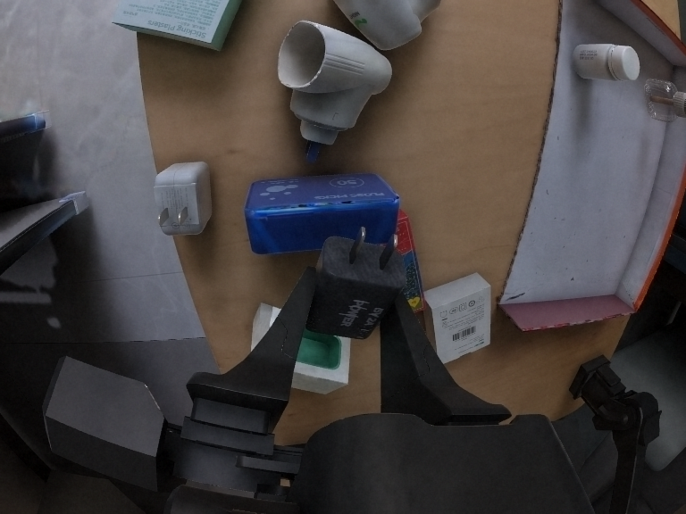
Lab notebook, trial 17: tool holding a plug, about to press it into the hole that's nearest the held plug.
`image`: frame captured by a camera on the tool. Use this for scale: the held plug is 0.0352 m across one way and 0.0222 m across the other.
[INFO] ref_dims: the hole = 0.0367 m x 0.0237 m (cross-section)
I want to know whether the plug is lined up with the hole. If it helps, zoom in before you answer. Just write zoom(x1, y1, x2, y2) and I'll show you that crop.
zoom(210, 170, 510, 470)
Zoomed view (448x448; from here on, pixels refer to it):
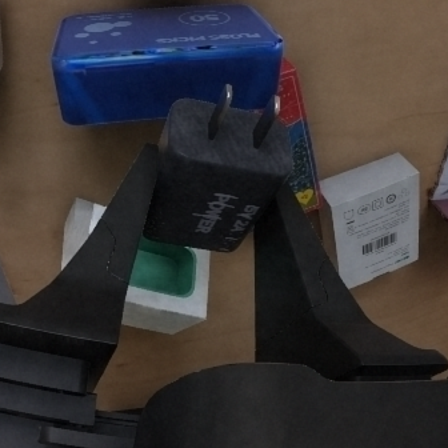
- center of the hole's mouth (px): (155, 264)
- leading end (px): (189, 220)
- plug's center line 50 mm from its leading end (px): (238, 124)
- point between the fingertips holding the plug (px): (205, 164)
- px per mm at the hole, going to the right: 2.1
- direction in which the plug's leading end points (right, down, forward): [-0.27, 0.65, 0.71]
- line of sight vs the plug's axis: 35 degrees
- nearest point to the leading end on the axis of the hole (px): (217, 215)
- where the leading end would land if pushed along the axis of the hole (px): (132, 269)

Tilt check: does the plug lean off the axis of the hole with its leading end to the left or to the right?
right

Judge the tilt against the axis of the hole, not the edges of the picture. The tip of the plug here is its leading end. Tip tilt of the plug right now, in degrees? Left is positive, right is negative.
-11°

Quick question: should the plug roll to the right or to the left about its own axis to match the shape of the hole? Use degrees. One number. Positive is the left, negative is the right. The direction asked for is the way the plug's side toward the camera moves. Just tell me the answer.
+1

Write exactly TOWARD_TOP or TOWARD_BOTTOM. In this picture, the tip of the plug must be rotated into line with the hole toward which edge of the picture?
TOWARD_TOP

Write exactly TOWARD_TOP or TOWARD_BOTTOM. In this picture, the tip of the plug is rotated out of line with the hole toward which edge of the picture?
TOWARD_BOTTOM

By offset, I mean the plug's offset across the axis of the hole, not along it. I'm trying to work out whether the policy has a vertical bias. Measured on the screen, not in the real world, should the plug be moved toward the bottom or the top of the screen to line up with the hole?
Top

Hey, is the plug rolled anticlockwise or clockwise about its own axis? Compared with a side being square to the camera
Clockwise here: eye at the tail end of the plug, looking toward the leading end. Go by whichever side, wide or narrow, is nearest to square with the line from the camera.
anticlockwise
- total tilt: 13 degrees
